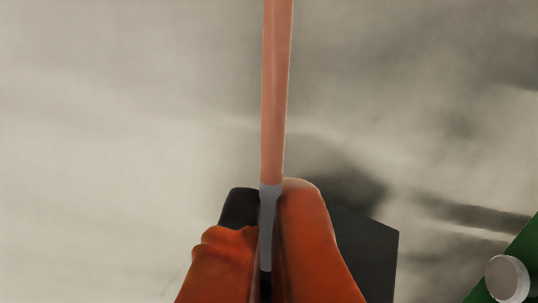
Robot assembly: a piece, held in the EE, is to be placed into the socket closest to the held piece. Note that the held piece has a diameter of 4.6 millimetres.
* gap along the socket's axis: 8.0 mm
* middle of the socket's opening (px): (261, 288)
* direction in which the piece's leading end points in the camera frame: [-0.03, 0.86, 0.51]
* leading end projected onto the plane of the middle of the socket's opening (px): (259, 288)
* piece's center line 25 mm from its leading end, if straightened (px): (296, 183)

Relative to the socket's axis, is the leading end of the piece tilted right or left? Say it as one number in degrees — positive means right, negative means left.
+11

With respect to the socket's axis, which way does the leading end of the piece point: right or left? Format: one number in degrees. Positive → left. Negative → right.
-11
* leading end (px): (267, 267)
